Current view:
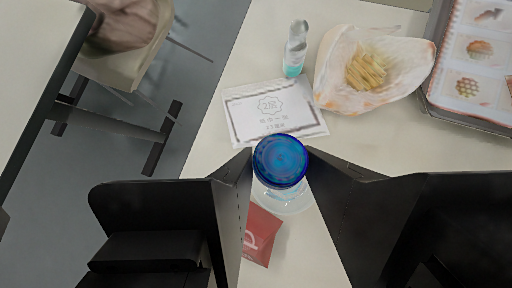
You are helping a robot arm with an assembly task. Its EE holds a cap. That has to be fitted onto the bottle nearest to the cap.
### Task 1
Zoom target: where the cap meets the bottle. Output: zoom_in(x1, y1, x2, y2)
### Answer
zoom_in(210, 110, 330, 230)
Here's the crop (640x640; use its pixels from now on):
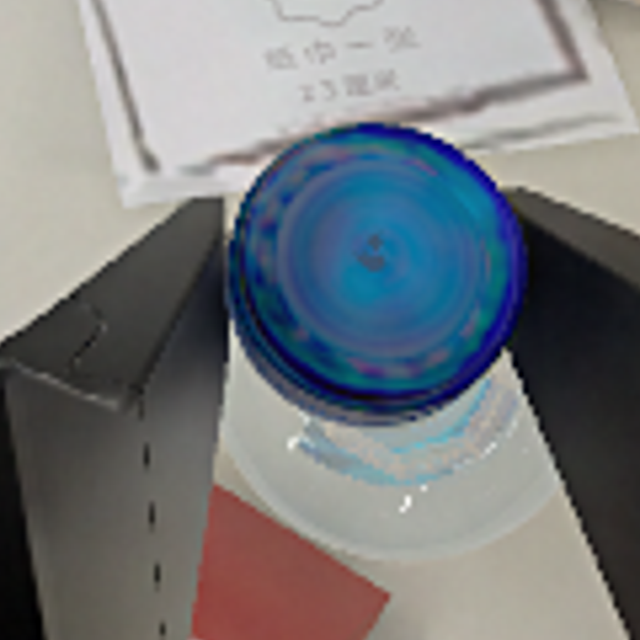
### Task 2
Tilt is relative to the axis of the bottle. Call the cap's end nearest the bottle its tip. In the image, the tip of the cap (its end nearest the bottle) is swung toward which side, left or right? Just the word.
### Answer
left
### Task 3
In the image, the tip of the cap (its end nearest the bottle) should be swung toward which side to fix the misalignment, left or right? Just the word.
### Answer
right
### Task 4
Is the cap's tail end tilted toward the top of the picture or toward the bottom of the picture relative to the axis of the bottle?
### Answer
up
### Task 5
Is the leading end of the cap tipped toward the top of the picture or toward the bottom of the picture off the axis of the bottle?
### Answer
down
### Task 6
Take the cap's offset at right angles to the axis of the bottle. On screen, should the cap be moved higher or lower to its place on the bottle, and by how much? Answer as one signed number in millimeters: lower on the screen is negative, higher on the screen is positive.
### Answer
-10.5 mm
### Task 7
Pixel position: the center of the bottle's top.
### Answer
(411, 372)
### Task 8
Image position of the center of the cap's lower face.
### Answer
(362, 289)
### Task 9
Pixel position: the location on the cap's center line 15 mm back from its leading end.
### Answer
(378, 257)
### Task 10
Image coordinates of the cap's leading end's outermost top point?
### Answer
(356, 163)
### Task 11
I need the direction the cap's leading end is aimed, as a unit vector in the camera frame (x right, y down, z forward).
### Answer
[0.01, 0.34, 0.94]
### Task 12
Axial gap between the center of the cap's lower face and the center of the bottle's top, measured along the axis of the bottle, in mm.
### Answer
Unclear when looking along the axis: roughly 7 to 19 mm. A side view would help.
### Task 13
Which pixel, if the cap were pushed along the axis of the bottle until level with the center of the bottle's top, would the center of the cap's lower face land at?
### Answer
(361, 289)
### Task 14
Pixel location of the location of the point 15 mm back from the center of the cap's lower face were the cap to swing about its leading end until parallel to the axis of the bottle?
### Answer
(363, 288)
